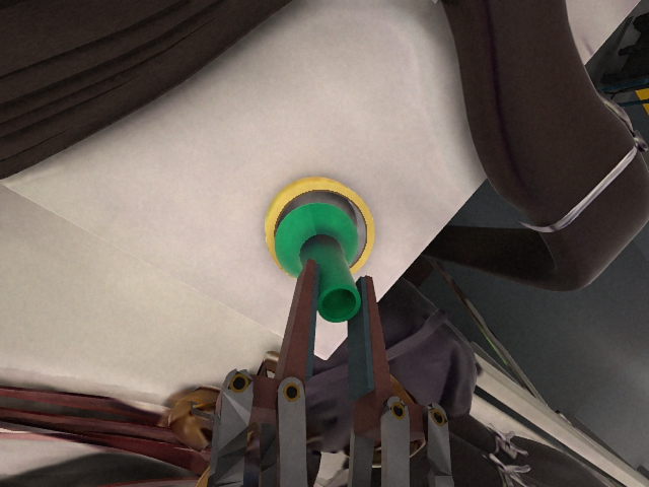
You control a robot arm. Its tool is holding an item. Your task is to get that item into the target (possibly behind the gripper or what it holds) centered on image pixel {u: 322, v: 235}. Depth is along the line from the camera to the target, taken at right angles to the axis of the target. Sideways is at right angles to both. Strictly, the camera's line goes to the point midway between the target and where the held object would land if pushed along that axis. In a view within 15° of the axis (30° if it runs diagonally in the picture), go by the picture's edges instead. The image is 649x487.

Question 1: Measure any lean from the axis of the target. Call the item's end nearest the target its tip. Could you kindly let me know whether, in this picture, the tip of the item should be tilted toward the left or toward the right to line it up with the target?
The tip should be tilted toward the left.
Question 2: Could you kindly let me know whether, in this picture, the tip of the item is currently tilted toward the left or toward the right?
The tip is tilted toward the right.
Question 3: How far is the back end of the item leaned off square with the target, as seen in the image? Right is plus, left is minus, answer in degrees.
-2°
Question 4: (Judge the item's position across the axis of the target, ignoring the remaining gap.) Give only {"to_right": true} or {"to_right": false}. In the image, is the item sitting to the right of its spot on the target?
{"to_right": false}
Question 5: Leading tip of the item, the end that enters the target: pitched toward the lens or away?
Toward the lens
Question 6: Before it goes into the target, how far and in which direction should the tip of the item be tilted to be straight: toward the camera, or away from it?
2° away from the camera
